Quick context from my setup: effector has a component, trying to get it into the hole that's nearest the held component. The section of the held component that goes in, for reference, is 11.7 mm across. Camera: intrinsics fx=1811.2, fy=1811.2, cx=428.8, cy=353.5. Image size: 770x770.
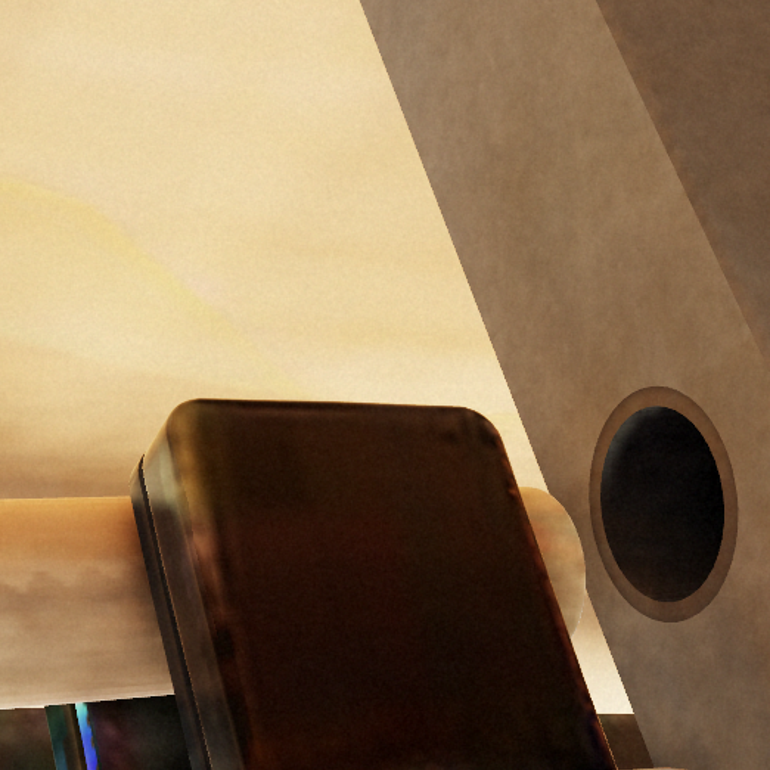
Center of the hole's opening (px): (659, 503)
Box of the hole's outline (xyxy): [600, 406, 724, 601]
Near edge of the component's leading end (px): (591, 570)
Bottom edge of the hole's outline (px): (669, 602)
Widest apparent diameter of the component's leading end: 175 px
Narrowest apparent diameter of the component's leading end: 100 px
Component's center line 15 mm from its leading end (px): (341, 583)
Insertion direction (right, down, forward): [0.85, -0.01, 0.52]
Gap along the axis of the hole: 6.8 mm
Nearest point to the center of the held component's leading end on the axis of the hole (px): (577, 509)
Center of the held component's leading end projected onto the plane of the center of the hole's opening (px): (619, 566)
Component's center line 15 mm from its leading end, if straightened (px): (341, 592)
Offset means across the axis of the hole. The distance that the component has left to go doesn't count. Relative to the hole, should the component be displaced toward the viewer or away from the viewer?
Toward the viewer
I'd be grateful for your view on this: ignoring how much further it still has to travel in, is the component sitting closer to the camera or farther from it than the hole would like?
farther
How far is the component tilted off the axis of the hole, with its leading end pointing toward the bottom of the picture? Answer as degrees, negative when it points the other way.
2
